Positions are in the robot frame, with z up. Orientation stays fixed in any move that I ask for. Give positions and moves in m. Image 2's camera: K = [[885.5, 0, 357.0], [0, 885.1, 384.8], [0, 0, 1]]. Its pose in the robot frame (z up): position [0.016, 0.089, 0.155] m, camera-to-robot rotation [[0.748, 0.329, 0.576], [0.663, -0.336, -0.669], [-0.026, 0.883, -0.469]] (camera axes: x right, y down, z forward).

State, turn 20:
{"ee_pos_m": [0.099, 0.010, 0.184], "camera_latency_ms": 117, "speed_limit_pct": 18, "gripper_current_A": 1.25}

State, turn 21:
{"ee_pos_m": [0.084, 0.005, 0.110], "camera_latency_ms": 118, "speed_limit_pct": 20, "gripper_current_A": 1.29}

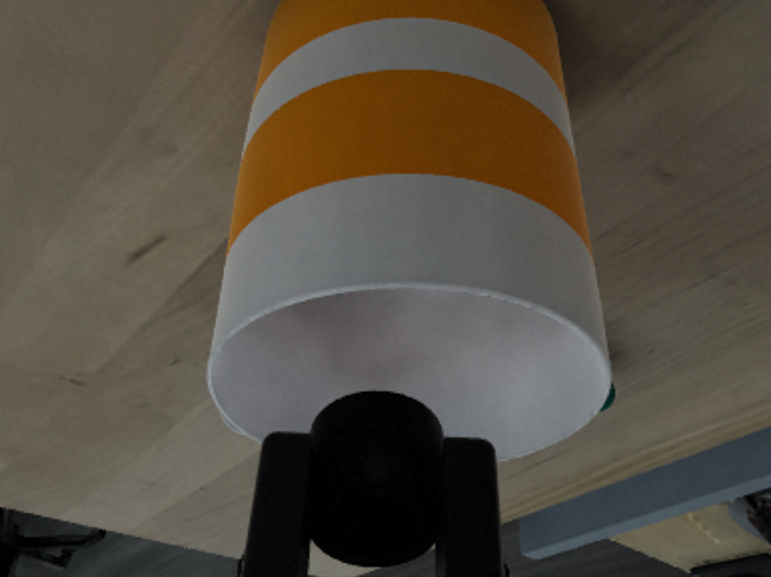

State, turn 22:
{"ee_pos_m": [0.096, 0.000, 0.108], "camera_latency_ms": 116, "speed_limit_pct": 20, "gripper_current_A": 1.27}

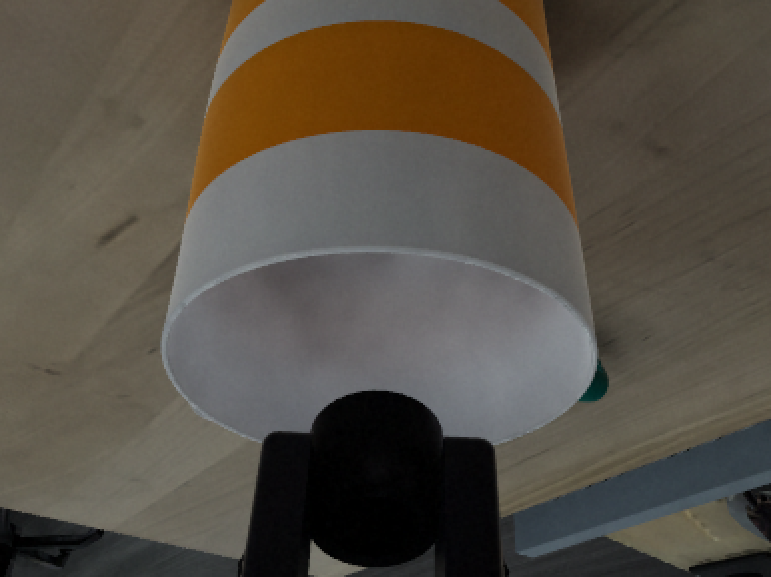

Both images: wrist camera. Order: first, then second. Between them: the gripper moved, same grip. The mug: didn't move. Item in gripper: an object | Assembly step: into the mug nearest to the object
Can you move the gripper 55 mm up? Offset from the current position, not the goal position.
[0.000, 0.000, 0.055]

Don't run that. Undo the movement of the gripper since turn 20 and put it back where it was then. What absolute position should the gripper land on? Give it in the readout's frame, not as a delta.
[0.099, 0.010, 0.184]
